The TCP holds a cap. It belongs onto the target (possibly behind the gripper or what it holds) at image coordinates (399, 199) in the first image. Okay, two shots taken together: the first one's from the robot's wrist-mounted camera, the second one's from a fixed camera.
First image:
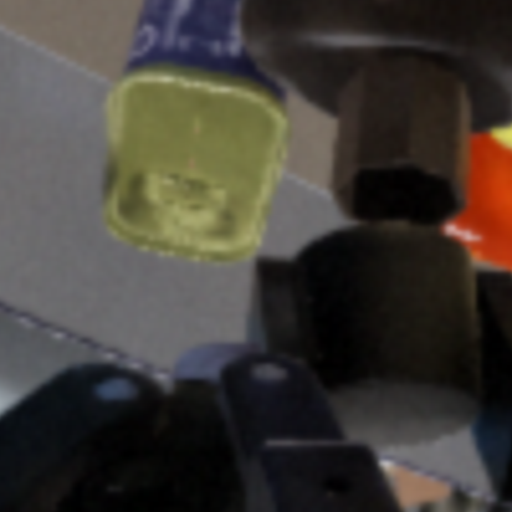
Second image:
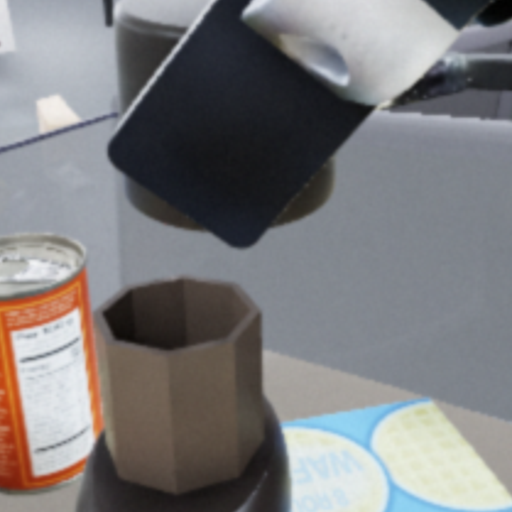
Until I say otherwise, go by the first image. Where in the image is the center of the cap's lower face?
x=380, y=268

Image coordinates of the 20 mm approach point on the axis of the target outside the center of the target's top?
x=390, y=298

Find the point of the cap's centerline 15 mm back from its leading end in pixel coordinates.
x=383, y=352

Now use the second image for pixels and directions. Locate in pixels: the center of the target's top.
x=175, y=311

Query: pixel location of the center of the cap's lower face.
x=229, y=182

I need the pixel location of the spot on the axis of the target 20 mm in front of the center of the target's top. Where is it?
x=166, y=186

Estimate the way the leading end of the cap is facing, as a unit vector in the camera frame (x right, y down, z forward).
[0.01, 0.88, 0.47]

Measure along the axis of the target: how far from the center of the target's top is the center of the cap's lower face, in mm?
19 mm

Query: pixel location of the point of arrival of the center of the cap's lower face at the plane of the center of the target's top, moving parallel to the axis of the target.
x=234, y=300

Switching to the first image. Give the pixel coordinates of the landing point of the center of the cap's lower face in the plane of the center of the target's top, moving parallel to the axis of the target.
x=389, y=171

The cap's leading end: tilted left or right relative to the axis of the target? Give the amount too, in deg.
7° left

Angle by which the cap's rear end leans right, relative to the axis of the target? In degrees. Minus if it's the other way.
7

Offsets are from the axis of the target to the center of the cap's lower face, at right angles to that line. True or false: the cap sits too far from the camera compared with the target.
False

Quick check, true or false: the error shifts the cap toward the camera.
True

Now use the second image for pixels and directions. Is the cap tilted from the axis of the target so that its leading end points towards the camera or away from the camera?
Away

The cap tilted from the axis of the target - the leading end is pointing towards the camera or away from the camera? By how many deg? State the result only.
7° away
